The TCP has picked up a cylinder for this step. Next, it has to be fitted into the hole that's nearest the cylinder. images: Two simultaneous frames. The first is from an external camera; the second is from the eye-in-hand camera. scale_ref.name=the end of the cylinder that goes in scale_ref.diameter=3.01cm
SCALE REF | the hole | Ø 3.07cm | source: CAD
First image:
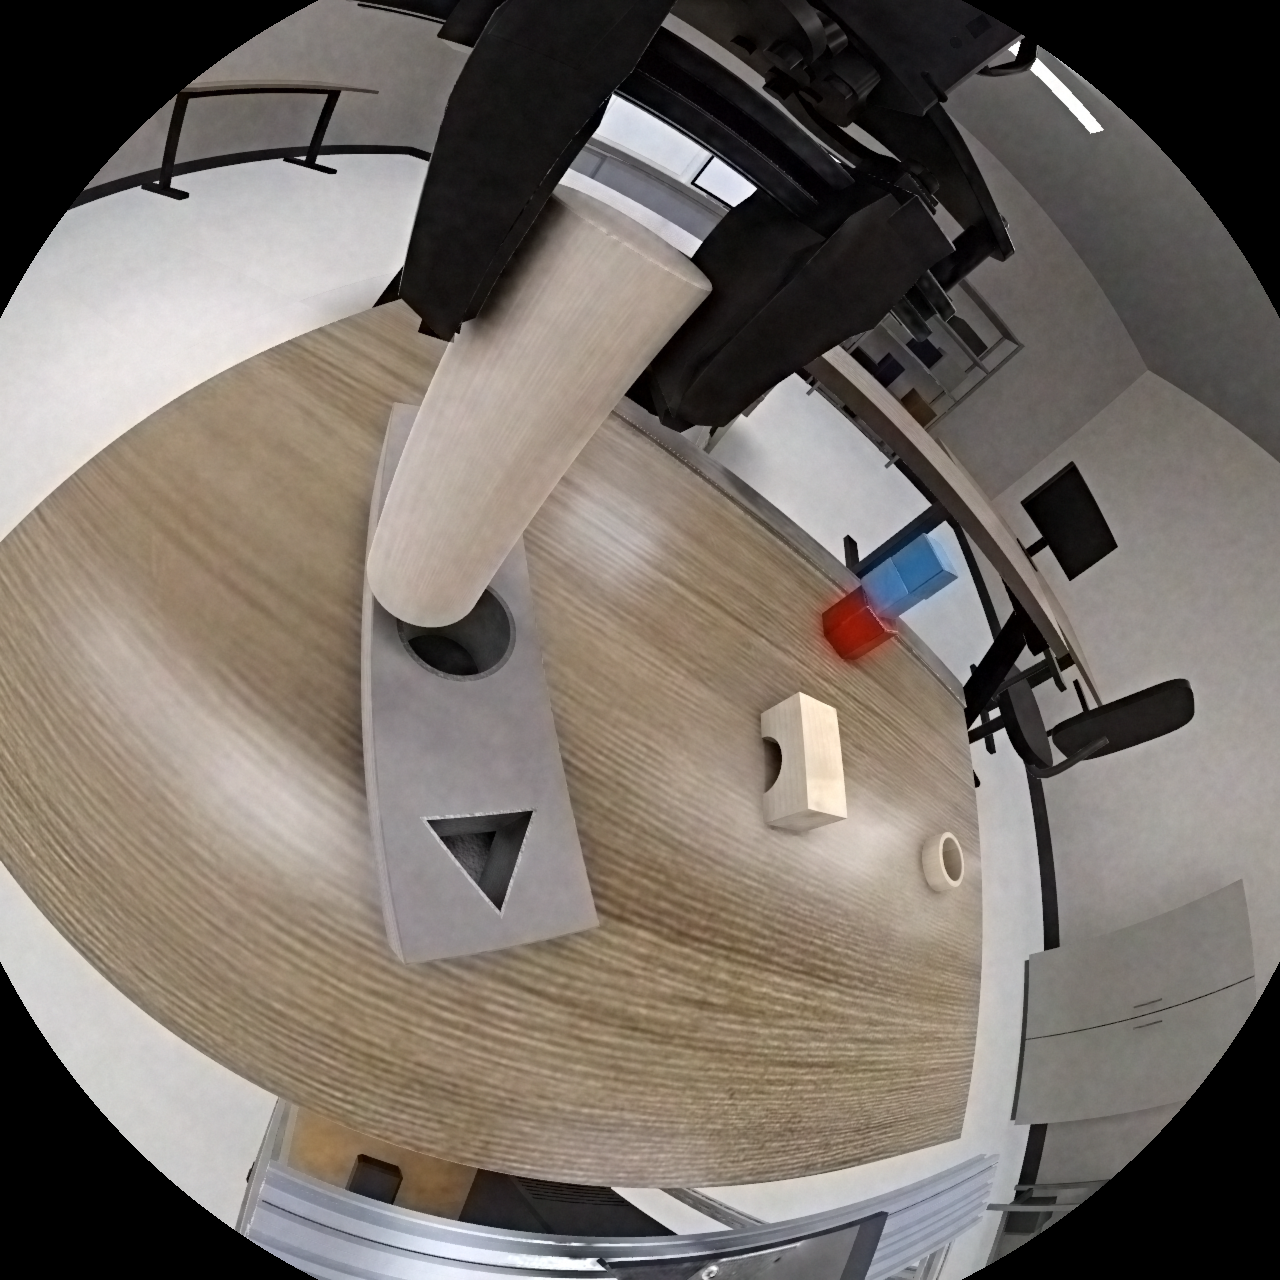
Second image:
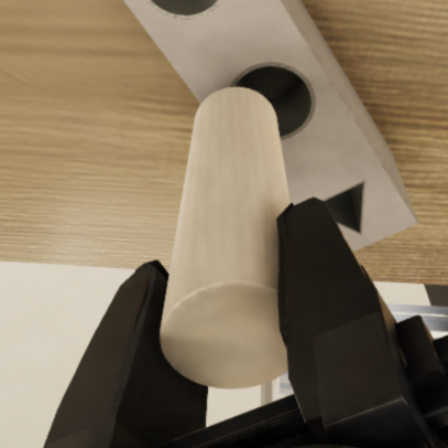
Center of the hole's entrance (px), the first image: [457, 623]
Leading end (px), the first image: [424, 575]
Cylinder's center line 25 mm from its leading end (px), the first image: [455, 509]
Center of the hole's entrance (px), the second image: [271, 103]
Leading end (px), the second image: [236, 123]
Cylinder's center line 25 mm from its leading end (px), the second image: [236, 161]
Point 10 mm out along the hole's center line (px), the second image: [271, 115]
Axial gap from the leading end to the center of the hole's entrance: 13 mm
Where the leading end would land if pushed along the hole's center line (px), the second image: [238, 106]
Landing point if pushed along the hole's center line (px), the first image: [415, 604]

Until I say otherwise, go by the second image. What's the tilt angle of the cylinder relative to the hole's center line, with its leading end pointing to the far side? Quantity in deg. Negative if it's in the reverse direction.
2

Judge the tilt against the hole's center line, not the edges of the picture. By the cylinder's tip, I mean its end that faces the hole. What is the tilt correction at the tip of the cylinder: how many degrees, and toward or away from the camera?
2° toward the camera

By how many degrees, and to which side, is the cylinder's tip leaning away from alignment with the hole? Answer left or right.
4 degrees, left

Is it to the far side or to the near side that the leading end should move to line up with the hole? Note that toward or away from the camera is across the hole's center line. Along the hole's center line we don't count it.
Near side

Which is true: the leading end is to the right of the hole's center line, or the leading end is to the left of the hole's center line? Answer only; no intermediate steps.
Left

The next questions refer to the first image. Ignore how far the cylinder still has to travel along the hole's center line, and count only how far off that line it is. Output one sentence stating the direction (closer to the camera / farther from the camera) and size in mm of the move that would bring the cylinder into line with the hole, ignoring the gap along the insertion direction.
Move it 1 mm closer to the camera.

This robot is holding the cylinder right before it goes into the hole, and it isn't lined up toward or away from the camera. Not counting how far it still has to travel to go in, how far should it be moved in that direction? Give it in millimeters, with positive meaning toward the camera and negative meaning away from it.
+1 mm
